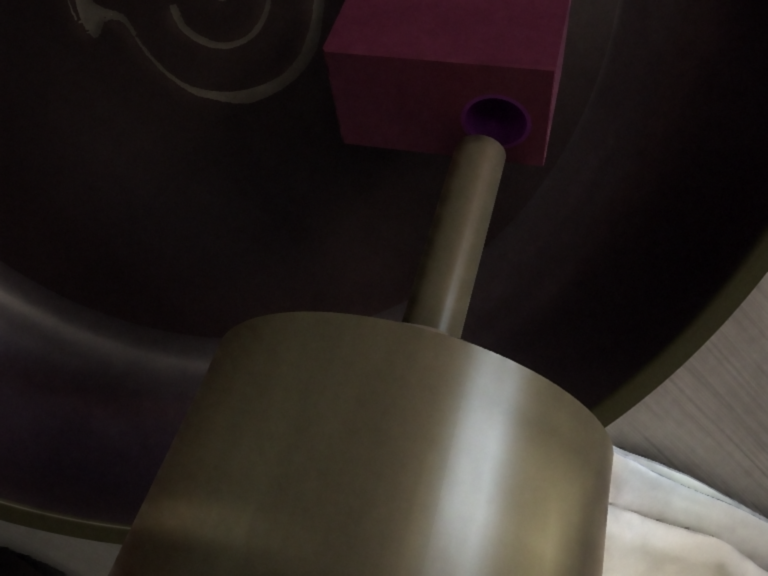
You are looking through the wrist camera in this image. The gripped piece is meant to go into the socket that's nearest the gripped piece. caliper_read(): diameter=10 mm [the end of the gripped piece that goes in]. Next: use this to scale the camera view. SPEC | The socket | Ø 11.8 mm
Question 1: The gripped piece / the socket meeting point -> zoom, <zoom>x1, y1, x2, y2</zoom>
<zoom>330, 40, 610, 320</zoom>
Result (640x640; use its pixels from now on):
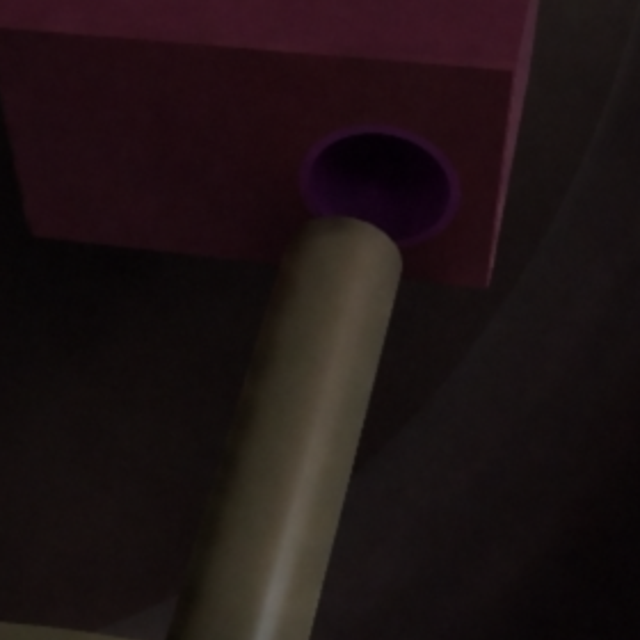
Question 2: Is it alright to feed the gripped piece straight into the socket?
No. Move the gripped piece 1 mm right and 6 mm to the near side. Then slide it straight in.
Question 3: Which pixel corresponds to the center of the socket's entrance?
(378, 188)
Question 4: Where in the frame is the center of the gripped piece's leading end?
(343, 259)
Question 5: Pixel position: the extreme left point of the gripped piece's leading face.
(286, 245)
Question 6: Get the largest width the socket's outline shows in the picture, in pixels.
143 px
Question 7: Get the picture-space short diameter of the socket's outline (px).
106 px
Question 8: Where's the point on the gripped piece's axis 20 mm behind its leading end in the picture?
(292, 442)
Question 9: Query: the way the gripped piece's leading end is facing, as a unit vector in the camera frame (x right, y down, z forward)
[0.27, -0.82, 0.50]
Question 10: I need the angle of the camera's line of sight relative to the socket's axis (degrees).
43.6 degrees
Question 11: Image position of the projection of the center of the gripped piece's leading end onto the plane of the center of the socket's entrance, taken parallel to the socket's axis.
(349, 234)
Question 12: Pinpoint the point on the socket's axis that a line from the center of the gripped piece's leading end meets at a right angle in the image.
(372, 213)
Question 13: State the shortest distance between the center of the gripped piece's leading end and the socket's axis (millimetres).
6 mm
